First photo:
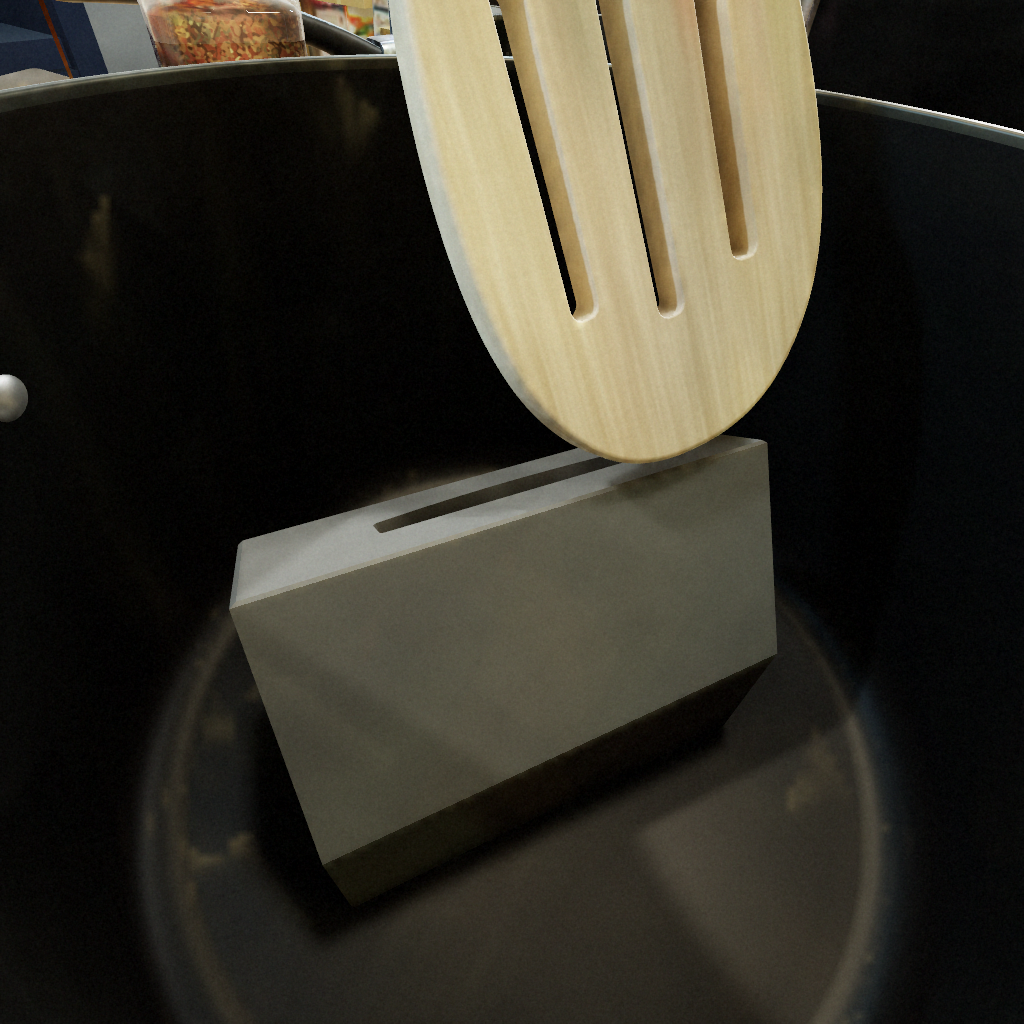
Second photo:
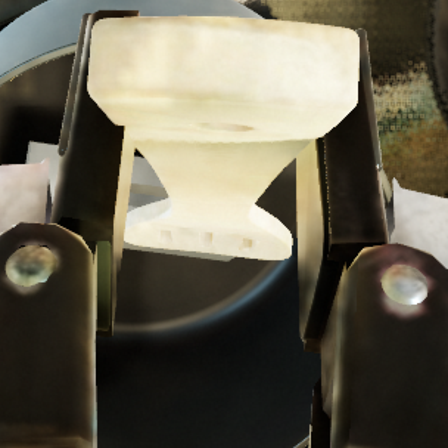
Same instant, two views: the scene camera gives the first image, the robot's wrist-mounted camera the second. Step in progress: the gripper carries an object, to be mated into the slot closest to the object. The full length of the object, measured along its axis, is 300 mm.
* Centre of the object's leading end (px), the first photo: (687, 445)
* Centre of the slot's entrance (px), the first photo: (527, 482)
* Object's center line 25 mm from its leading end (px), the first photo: (658, 285)
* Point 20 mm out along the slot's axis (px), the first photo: (507, 367)
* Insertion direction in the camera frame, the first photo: [0.18, 0.94, 0.30]
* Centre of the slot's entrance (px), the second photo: (152, 197)
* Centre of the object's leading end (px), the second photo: (204, 245)
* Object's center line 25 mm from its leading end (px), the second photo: (205, 240)
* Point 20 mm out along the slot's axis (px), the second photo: (158, 188)
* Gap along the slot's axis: 3.2 mm
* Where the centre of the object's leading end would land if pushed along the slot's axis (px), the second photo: (203, 246)
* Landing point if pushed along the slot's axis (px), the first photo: (688, 465)
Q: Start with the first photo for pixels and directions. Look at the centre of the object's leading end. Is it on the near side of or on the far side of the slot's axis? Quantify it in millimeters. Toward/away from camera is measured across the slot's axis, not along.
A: 3.2 mm to the near side
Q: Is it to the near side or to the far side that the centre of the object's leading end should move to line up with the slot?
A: Far side
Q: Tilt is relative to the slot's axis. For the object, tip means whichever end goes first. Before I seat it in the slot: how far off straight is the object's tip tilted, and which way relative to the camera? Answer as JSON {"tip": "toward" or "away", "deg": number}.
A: {"tip": "away", "deg": 7}
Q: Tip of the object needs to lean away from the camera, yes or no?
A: No
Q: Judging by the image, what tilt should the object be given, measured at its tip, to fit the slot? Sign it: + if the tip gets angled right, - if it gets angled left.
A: -5°
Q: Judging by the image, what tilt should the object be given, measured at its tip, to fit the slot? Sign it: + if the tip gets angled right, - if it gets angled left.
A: -5°
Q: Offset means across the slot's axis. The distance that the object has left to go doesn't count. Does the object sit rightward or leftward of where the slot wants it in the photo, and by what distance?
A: Rightward, 26.9 mm
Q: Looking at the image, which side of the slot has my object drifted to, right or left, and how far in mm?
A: Right, 26.9 mm
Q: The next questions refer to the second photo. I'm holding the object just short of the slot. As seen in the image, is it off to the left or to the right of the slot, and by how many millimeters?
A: To the right, 20.0 mm
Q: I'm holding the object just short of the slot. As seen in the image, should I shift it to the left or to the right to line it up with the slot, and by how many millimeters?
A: To the left, 20.0 mm
